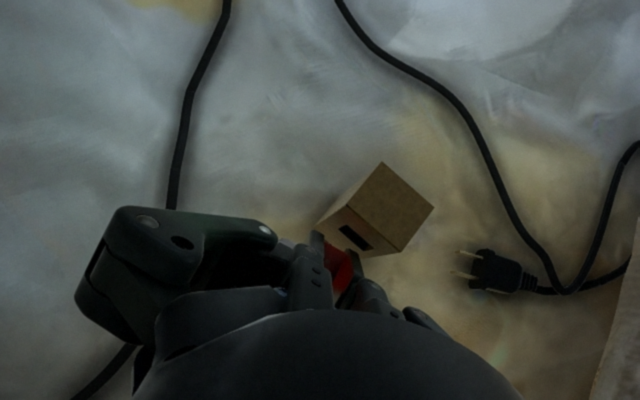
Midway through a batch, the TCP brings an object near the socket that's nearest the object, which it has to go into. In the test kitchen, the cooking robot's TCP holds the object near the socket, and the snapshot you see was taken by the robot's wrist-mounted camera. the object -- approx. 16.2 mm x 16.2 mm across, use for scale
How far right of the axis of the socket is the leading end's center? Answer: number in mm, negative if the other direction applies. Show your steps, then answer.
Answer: Leading end at (330, 248), socket at (355, 238)
Gap along the axis ≈ 9.8 mm
Pushed straight in, it lands at (343, 233)
Its miss has a component of 12.7 px left
Scale that way ≈ 2.08 px/mm
Offset = 12.7 / 2.08 = 6.1 mm
Final answer: -6.1
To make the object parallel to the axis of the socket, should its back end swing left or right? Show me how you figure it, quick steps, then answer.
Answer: Leading end at (330, 248)
10 mm back along its center line: (321, 266)
If it were straight, that would be at (318, 264)
The difference has a component of 4.5 px right
At about 2.1 px/mm, that's 4.5 / 2.1 = 2.1 mm
Its back end leans asin(2.1 / 10) = 12° that way, so its leading end points left
Final answer: Left
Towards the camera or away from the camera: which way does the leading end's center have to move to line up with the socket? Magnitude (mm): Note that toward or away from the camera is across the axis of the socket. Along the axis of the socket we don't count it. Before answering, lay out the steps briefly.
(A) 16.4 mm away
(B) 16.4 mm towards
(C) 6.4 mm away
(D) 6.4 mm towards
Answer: Leading end at (330, 248), socket at (355, 238)
Gap along the axis ≈ 9.8 mm
Pushed straight in, it lands at (343, 233)
Its miss has a component of 3.4 px away from the camera
Scale that way ≈ 0.53 px/mm
Offset = 3.4 / 0.53 = 6.4 mm
Final answer: D
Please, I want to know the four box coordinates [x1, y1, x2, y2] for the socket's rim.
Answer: [337, 224, 374, 251]
